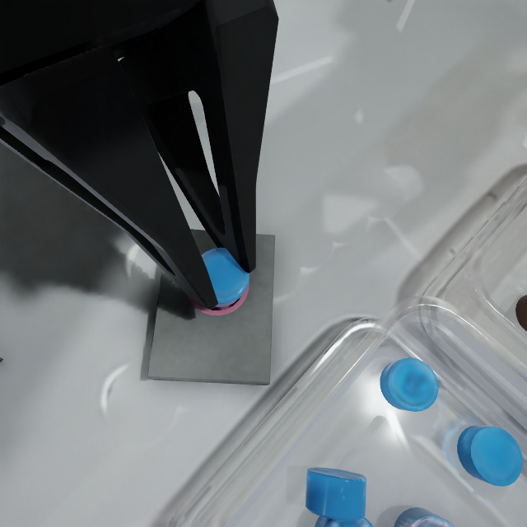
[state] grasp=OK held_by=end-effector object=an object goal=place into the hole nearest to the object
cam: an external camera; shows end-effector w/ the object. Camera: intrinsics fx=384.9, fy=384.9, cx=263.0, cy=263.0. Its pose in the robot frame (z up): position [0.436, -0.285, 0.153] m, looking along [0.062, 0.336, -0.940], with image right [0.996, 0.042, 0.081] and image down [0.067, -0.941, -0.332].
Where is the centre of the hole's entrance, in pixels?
(217, 284)

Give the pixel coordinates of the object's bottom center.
(219, 281)

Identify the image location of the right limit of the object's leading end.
(244, 279)

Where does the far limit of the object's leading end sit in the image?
(216, 257)

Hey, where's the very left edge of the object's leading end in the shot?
(192, 284)

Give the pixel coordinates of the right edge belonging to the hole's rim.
(244, 281)

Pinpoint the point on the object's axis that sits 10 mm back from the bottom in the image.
(221, 275)

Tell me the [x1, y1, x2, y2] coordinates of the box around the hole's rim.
[190, 259, 244, 310]

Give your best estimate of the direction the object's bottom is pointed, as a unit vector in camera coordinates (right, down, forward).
[-0.18, 0.26, 0.95]

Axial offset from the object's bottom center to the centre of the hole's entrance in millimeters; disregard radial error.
2.8 mm

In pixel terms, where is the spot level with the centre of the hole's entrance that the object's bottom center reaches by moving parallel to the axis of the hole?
(219, 284)

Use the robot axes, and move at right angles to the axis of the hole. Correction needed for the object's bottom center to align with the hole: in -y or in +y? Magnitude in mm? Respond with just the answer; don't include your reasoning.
-y, 0.2 mm

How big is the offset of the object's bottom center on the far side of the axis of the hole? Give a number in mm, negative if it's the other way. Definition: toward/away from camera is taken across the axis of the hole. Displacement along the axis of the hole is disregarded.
0.0

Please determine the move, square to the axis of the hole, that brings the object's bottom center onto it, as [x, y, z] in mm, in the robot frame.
[-0.6, -0.2, 0.0]

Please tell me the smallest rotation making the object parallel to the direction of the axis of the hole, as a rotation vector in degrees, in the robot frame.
[-4, -6, 0]
